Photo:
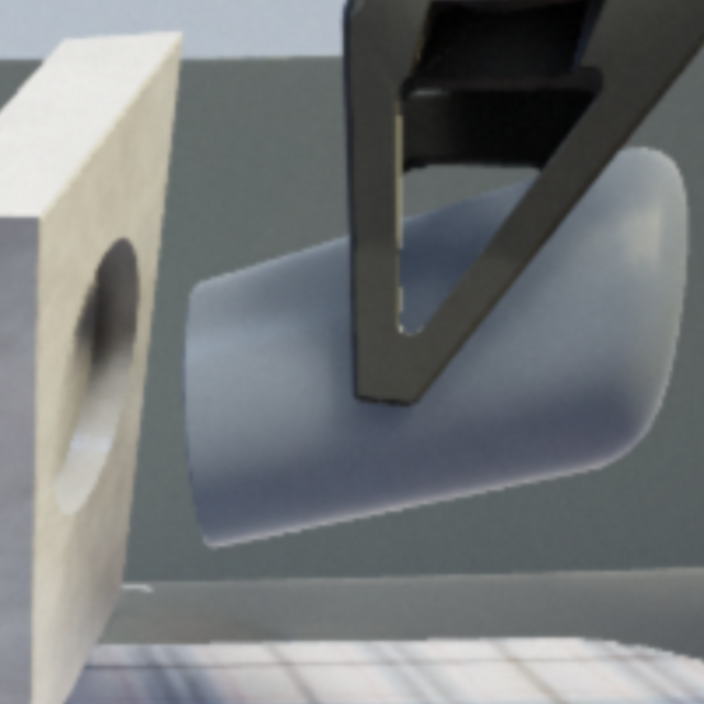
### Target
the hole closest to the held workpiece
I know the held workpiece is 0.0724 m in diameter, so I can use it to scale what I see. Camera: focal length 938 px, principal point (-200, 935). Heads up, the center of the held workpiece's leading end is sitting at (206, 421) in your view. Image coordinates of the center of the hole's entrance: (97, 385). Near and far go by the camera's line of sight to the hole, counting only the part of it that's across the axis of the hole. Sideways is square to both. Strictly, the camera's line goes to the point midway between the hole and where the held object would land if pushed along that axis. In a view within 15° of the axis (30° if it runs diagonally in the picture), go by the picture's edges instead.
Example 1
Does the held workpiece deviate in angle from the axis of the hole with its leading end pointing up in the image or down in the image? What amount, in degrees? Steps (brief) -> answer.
Leading end at (206, 421)
50 mm back along its center line: (401, 371)
If it were straight, that would be at (388, 439)
The difference has a component of 70.6 px up in the image
At about 4.33 px/mm, that's 70.6 / 4.33 = 16.3 mm
Its back end leans asin(16.3 / 50) = 19° that way, so its leading end points down in the image
=> Down, 19 degrees
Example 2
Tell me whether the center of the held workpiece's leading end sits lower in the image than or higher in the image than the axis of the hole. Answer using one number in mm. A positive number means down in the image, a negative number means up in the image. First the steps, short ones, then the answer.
Leading end at (206, 421), hole at (97, 385)
Gap along the axis ≈ 33.1 mm
Pushed straight in, it lands at (99, 411)
Its miss has a component of 26.3 px down in the image
Scale that way ≈ 3.74 px/mm
Offset = 26.3 / 3.74 = 7.0 mm
=> 7.0
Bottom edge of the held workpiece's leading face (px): (213, 547)
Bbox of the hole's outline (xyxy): [53, 238, 138, 514]
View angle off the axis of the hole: 75 degrees
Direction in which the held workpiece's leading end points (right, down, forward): [-0.84, -0.02, 0.54]
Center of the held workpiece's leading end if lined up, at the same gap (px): (208, 394)
